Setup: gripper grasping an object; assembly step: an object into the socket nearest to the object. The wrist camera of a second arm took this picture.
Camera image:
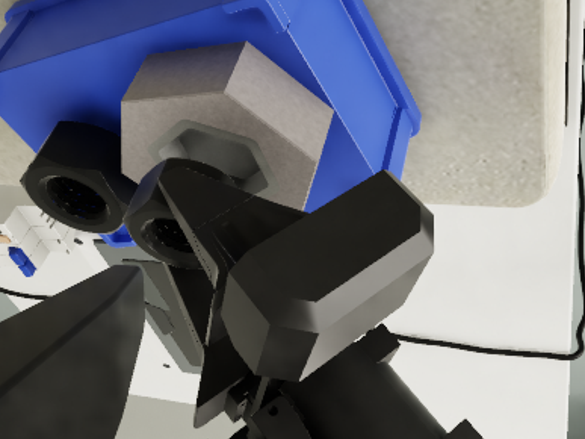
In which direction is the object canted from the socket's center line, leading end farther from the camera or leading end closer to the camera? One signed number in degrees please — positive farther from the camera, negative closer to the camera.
0
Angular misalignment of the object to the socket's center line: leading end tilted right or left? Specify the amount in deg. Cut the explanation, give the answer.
Left, 1°
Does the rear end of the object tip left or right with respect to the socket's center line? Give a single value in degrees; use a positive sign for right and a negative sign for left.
1
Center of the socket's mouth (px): (213, 168)
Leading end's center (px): (196, 189)
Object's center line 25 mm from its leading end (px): (177, 237)
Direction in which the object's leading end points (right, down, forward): [0.24, -0.72, 0.65]
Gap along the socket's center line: 14 mm
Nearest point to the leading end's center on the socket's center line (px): (203, 193)
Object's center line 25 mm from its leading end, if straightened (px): (175, 237)
